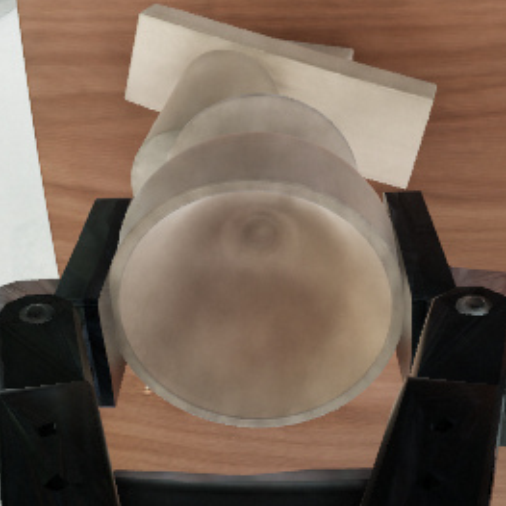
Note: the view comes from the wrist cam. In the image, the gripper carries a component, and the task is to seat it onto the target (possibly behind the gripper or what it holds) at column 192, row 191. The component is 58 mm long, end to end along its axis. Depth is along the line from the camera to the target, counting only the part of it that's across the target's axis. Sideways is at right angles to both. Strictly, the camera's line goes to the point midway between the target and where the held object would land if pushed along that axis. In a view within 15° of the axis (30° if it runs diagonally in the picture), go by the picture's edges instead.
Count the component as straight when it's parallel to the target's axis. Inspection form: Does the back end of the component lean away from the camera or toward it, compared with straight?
The back end leans 12° toward the camera.
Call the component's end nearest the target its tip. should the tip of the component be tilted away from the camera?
no
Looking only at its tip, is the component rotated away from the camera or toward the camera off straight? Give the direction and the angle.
Away from the camera, 12°
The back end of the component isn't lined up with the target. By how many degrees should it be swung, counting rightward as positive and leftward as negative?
-10°
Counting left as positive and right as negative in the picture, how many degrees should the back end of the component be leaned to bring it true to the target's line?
10°
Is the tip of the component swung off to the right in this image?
No.
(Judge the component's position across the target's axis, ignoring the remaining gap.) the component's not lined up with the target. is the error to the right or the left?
to the right
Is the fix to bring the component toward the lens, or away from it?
Away from the lens, 16.1 mm.
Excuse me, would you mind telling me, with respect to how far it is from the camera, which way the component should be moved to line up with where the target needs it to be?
Farther from the camera
